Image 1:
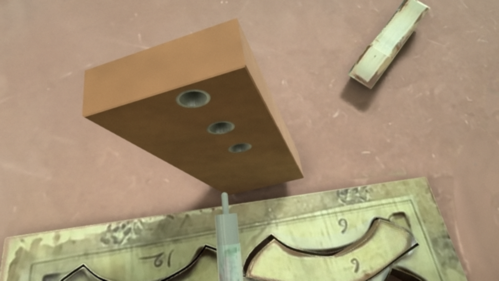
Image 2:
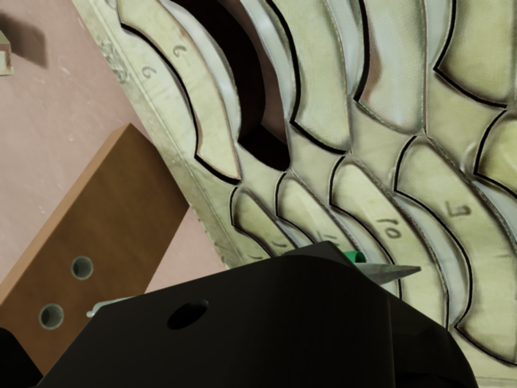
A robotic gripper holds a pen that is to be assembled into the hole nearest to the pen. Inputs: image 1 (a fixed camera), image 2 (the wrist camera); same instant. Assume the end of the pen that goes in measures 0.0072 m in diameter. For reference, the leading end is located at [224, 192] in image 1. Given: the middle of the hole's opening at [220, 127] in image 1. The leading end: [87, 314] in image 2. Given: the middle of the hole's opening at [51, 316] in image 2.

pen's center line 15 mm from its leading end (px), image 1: [227, 239]

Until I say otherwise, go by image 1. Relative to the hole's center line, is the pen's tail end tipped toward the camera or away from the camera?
away

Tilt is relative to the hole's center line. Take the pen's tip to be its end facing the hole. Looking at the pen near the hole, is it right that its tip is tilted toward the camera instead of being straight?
Yes
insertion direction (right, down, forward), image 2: [-0.74, 0.19, 0.65]

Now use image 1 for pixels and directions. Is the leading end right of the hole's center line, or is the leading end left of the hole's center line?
left

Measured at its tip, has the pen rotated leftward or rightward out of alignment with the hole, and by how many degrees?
Rightward, 3°

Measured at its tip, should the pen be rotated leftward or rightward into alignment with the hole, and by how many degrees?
Leftward, 3°
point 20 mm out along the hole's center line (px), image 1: [228, 181]
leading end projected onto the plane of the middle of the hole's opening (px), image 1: [216, 131]
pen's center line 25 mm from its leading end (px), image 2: [136, 307]
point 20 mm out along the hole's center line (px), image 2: [76, 315]
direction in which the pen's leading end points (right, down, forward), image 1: [-0.09, -0.96, 0.25]

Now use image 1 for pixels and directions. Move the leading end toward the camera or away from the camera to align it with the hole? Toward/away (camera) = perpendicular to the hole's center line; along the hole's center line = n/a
toward

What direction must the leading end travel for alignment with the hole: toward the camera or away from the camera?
toward
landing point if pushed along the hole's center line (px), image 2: [58, 315]
